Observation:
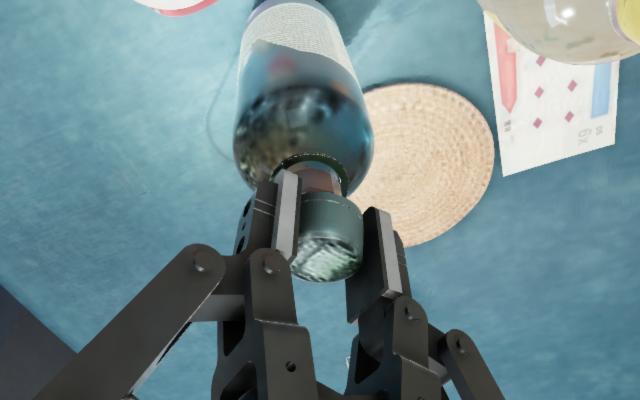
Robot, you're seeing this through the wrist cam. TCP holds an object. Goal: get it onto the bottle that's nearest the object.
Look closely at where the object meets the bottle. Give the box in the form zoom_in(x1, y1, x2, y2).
zoom_in(260, 120, 400, 260)
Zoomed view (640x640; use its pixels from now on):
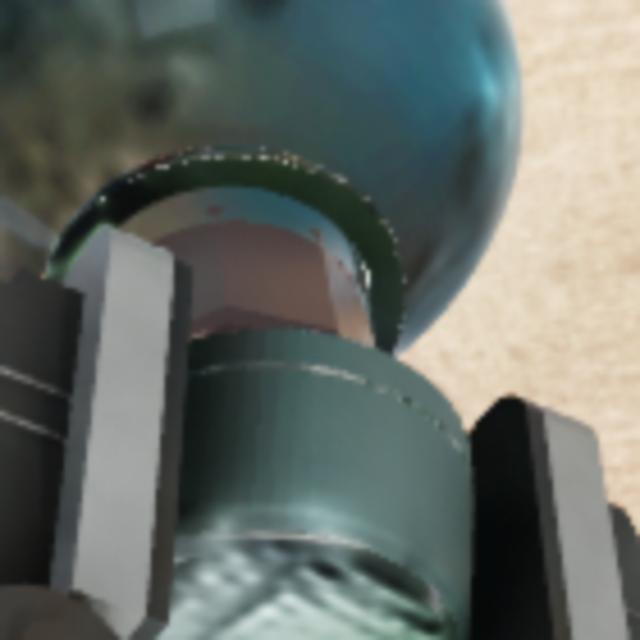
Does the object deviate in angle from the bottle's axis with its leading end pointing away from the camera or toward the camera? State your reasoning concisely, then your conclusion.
If it were straight, the object would be seen about 38° from end-on
It's seen about 51° from end-on
Its tail end leans 51 - 38 = 13° away from the camera, so its leading end points toward the camera
Answer: toward
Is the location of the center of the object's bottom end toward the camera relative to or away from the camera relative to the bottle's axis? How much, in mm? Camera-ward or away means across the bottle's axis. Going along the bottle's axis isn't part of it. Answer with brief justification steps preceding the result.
Leading end at (283, 451), bottle at (239, 428)
Gap along the axis ≈ 7.6 mm
Pushed straight on, it lands at (274, 392)
Its miss has a component of 31.1 px toward the camera
Scale that way ≈ 9.91 px/mm
Offset = 31.1 / 9.91 = 3.1 mm
Answer: toward, 3.1 mm
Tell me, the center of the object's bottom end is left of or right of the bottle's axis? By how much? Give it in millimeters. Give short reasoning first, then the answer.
Leading end at (283, 451), bottle at (239, 428)
Gap along the axis ≈ 7.6 mm
Pushed straight on, it lands at (274, 392)
Its miss has a component of 39.5 px right
Scale that way ≈ 12.4 px/mm
Offset = 39.5 / 12.4 = 3.2 mm
Answer: right, 3.2 mm
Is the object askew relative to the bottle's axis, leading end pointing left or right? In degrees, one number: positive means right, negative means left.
10
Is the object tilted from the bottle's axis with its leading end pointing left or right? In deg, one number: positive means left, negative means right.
-10
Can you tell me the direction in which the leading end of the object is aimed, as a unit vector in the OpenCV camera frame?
[0.06, -0.75, 0.66]
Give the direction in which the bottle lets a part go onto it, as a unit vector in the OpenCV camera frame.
[-0.08, -0.58, 0.81]
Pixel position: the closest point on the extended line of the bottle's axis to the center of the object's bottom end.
(246, 487)
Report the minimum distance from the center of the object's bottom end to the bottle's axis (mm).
4.5 mm
